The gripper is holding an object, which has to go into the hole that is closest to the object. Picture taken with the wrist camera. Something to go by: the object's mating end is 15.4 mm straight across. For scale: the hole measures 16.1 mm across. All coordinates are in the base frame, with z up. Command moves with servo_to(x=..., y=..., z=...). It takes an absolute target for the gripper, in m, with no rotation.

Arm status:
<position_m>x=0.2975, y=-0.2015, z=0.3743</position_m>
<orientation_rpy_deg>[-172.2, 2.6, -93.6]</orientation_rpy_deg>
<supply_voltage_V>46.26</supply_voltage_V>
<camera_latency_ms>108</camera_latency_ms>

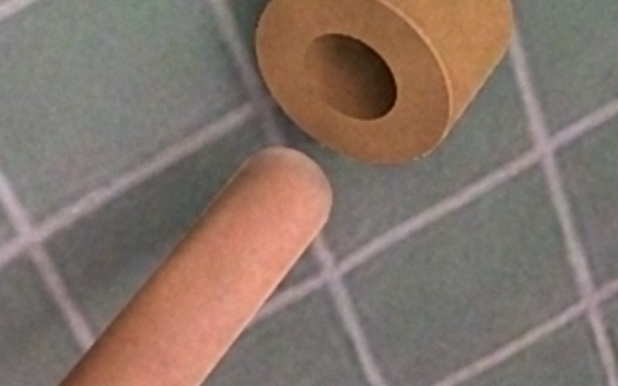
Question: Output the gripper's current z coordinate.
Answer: 0.3743 m
